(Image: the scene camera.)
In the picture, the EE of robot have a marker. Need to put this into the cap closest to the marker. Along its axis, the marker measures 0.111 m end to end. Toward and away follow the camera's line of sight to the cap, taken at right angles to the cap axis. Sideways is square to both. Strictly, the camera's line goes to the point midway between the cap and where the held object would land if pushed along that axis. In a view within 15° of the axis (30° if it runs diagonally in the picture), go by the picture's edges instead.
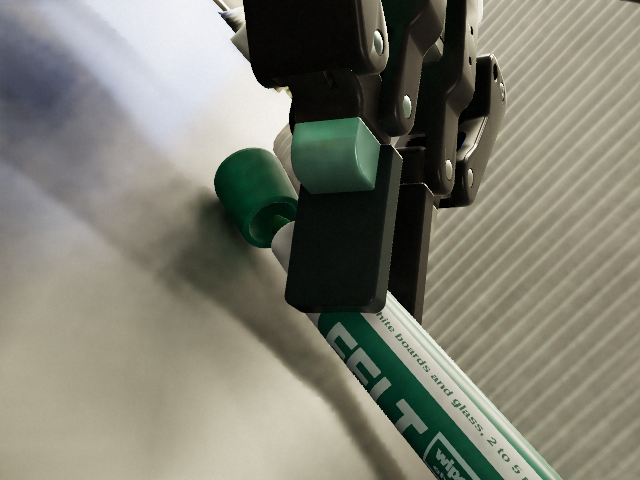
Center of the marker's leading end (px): [274, 219]
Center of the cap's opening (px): [274, 223]
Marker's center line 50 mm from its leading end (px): [396, 361]
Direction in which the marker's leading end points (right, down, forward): [-0.55, -0.62, 0.55]
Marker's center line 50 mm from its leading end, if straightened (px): [361, 353]
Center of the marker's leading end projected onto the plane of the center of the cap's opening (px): [269, 212]
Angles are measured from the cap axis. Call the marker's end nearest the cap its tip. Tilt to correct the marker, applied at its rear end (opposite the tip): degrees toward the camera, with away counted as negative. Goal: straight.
12°
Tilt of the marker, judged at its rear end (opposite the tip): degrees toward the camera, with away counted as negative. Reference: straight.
-12°
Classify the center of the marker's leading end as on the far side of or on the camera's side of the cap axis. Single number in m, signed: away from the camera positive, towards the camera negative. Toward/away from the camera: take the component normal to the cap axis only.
-0.0041
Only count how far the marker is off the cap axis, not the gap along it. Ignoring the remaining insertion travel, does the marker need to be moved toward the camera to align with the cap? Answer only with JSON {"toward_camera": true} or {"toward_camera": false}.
{"toward_camera": false}
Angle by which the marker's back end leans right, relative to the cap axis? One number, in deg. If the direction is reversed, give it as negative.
+6
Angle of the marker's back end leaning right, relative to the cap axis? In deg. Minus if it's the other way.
+6
